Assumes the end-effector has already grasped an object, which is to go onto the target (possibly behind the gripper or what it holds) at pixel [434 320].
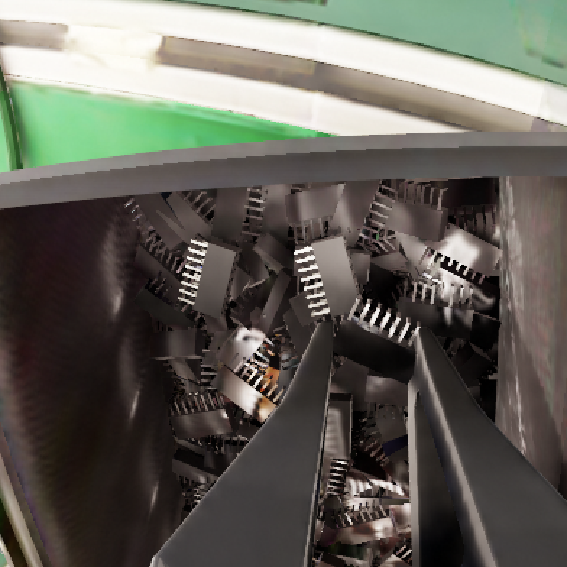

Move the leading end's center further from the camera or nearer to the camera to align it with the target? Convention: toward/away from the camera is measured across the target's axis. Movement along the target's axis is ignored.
Further
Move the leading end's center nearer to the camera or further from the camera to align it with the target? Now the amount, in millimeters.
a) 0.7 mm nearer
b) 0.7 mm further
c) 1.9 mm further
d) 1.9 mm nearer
c
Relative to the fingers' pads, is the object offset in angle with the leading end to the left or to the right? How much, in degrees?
Right, 8°
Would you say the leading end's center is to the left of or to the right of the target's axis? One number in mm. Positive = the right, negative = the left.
-13.2
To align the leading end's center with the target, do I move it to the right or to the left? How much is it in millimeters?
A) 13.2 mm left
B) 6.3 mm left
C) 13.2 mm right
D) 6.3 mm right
C
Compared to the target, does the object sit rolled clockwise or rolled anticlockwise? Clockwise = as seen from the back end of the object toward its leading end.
Clockwise
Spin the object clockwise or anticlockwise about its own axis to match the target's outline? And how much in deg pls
Anticlockwise, 19°
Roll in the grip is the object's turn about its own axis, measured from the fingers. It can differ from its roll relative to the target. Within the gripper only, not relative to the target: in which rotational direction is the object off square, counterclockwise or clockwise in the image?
Clockwise
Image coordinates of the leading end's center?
(381, 335)
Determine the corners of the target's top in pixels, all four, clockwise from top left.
(398, 300), (474, 309), (469, 339), (394, 331)
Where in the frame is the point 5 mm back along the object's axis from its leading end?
(380, 343)
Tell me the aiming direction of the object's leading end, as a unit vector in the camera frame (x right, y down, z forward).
[0.09, -0.27, 0.96]
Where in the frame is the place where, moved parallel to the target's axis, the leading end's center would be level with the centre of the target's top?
(386, 311)
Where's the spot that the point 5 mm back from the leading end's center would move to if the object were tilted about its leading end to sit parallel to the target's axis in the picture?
(380, 342)
